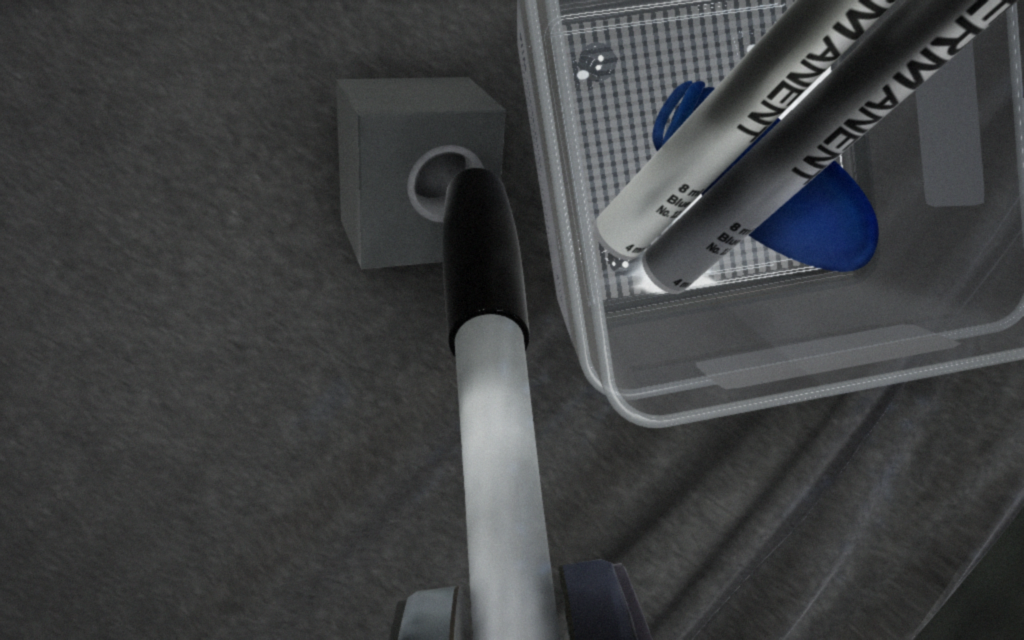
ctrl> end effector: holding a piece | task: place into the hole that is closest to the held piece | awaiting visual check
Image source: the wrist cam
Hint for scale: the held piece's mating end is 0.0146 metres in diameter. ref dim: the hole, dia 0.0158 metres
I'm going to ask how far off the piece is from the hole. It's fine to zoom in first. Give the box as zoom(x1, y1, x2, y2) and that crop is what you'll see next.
zoom(350, 90, 650, 390)
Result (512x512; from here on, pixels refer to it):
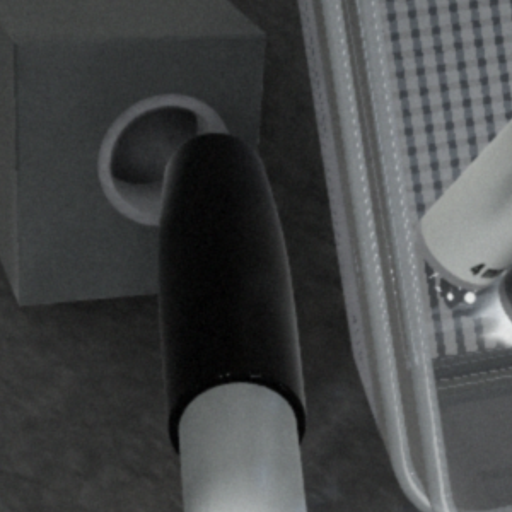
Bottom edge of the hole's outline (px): x=168, y=214

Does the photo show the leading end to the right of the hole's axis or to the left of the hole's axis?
Right

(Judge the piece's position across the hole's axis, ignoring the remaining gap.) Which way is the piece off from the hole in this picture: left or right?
right

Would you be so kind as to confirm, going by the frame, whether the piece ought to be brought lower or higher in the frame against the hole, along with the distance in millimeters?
Lower, 2.8 mm

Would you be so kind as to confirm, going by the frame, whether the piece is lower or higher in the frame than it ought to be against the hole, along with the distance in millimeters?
Higher, 2.8 mm
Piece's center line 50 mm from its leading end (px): x=236, y=416
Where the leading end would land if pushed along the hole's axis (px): x=187, y=139

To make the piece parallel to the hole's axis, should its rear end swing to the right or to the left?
Right

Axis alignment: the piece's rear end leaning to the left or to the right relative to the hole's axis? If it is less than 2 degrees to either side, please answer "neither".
Left
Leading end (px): x=214, y=173
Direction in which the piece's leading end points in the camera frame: [-0.08, -0.62, 0.78]
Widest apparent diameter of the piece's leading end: 100 px
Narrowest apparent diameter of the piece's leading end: 87 px
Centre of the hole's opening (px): x=166, y=161
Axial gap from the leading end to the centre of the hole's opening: 12.7 mm
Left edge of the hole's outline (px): x=109, y=168

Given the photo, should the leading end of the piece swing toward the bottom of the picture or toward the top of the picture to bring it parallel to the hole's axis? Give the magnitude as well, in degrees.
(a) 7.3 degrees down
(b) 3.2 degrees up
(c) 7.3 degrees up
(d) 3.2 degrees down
a

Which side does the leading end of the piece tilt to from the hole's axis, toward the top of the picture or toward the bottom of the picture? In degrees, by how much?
Up, 7.3 degrees
